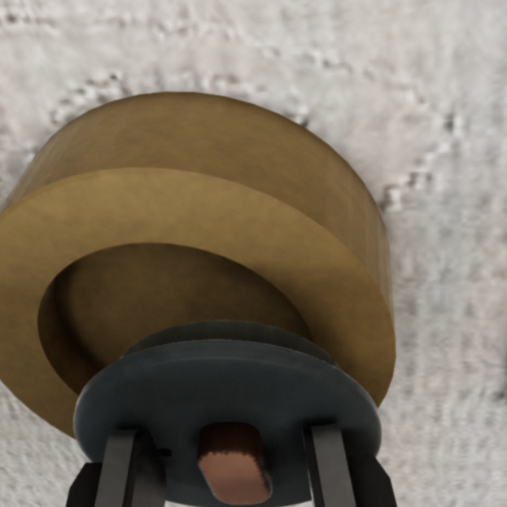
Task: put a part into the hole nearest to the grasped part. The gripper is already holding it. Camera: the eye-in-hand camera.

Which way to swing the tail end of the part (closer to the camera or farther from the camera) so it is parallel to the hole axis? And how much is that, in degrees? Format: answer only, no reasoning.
Closer, 6°

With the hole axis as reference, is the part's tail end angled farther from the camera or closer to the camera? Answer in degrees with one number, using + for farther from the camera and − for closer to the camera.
6

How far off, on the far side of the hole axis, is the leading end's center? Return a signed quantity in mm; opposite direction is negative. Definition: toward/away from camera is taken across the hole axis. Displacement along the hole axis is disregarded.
-8.5

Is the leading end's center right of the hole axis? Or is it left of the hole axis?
Right

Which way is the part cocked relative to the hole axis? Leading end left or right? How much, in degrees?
Left, 6°

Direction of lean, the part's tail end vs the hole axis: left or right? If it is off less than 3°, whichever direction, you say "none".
Right

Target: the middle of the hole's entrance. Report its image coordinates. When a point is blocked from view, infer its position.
(173, 353)

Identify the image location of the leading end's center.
(228, 391)

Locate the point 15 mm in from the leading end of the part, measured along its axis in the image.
(225, 457)

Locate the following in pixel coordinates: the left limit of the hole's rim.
(37, 323)

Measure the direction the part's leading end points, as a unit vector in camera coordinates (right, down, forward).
[0.05, -0.73, 0.68]

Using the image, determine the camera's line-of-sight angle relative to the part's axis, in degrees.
57°

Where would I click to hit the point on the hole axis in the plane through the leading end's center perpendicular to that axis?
(161, 402)

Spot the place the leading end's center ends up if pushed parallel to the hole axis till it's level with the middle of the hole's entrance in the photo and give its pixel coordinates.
(237, 341)

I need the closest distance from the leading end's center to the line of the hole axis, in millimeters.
16.1 mm
